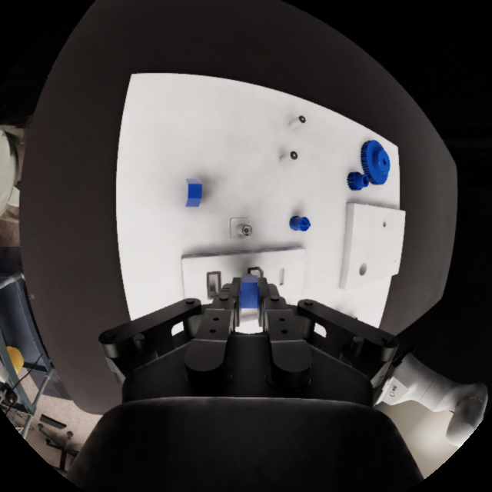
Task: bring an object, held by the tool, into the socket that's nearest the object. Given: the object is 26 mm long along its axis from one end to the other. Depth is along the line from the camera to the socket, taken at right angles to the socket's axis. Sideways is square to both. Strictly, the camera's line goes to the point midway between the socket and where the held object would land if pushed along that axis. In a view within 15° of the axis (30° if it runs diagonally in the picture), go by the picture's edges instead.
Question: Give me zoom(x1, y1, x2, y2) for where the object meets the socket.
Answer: zoom(200, 210, 300, 310)
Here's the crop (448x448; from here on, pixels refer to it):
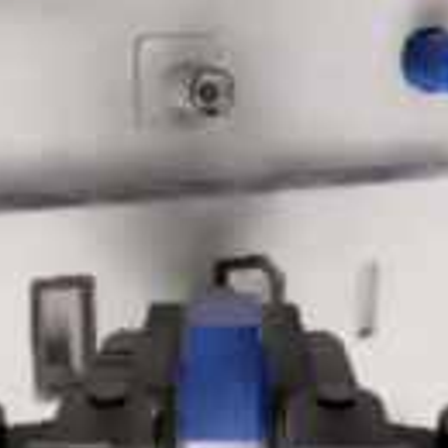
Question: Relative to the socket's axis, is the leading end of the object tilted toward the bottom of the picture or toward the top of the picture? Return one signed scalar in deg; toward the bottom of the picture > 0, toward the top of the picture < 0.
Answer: -15
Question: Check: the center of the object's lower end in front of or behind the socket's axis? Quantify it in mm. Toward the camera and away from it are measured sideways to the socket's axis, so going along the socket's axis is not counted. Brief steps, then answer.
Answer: Leading end at [223, 327], socket at [249, 314]
Gap along the axis ≈ 5.2 mm
Pushed straight in, it lands at [213, 318]
Its miss has a component of 25.7 px toward the viewer
Scale that way ≈ 4.42 px/mm
Offset = 25.7 / 4.42 = 5.8 mm
Answer: In front, 5.8 mm
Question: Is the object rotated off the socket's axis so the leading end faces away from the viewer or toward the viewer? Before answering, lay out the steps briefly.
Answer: Leading end at [223, 327]
20 mm back along its center line: [222, 370]
If it were straight, that would be at [269, 367]
The difference has a component of 28.7 px toward the viewer
At about 4.96 px/mm, that's 28.7 / 4.96 = 5.8 mm
Its back end leans asin(5.8 / 20) = 17° that way, so its leading end points away from the viewer
Answer: Away
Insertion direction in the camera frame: [-0.37, -0.18, 0.91]
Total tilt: 23°
